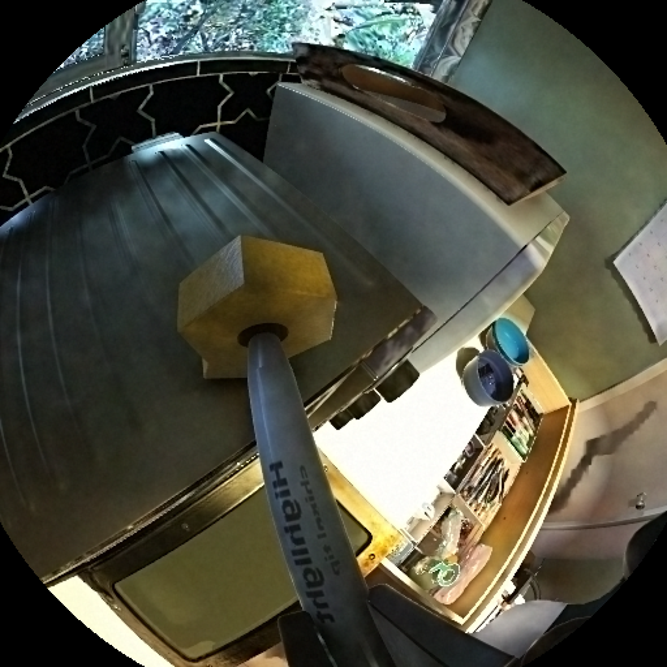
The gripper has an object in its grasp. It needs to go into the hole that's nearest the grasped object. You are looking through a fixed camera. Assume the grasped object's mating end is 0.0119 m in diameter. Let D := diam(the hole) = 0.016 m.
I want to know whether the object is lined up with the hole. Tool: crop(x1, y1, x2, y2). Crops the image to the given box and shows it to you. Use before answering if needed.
crop(130, 250, 350, 470)
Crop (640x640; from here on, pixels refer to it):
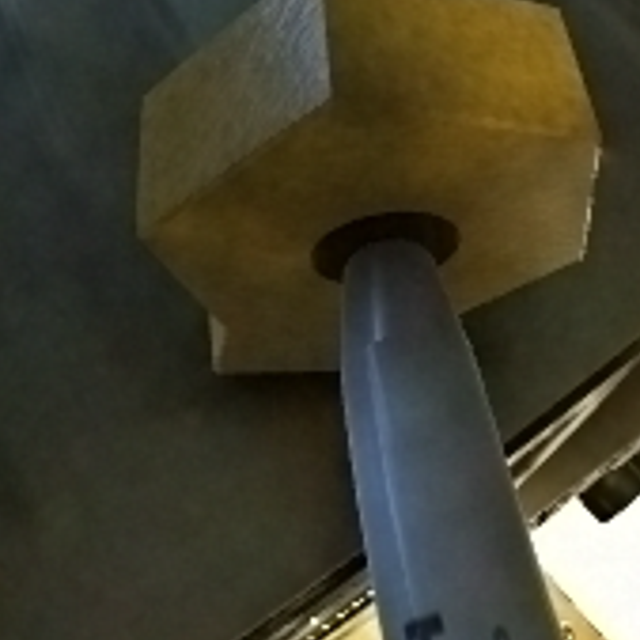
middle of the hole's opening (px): (386, 251)
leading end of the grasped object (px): (388, 268)
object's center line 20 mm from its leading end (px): (425, 449)
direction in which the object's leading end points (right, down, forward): [-0.30, -0.75, 0.59]
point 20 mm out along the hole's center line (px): (421, 436)
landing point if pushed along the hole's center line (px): (383, 240)
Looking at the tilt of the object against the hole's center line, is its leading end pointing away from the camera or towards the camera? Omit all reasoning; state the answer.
away
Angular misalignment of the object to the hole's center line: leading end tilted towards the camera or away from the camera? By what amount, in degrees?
12 degrees away
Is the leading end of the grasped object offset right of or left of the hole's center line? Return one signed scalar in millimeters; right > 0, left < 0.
0.0
